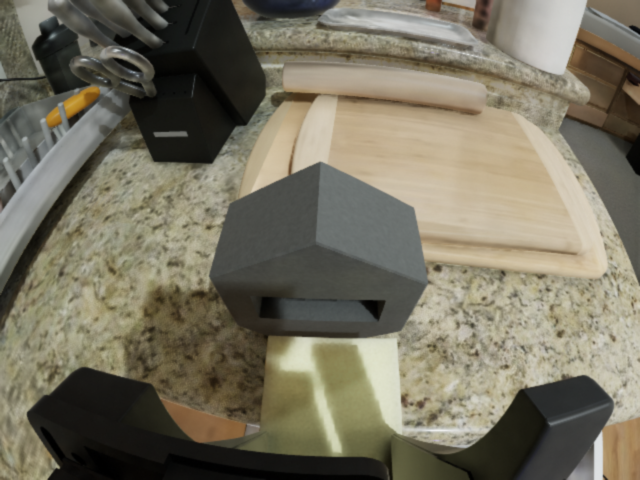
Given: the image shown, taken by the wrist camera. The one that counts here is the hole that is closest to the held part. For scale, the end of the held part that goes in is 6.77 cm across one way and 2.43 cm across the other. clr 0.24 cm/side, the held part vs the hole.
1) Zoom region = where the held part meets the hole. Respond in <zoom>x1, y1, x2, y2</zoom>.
<zoom>170, 200, 450, 480</zoom>
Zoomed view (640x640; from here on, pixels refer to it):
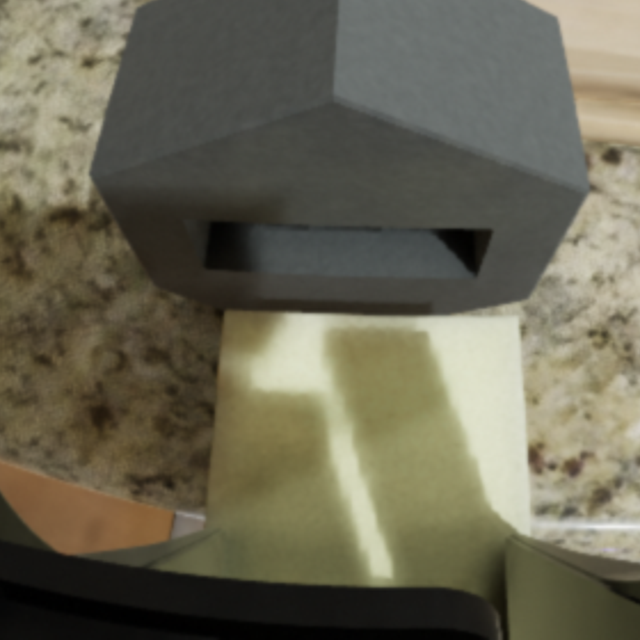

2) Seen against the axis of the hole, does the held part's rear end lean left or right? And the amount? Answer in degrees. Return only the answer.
0°

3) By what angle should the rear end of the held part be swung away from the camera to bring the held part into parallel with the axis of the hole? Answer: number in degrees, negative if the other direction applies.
0

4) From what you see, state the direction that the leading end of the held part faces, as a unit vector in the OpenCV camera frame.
[0.04, -0.79, 0.61]

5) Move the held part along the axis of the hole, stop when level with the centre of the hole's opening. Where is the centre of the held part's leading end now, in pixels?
(372,261)

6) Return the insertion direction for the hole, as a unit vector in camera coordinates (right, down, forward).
[0.04, -0.79, 0.61]

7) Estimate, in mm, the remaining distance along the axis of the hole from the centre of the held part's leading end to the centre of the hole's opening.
18.2 mm

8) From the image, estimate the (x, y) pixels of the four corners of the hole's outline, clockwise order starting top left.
(182,219), (495,229), (476,278), (203,269)

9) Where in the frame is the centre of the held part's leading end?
(371,330)
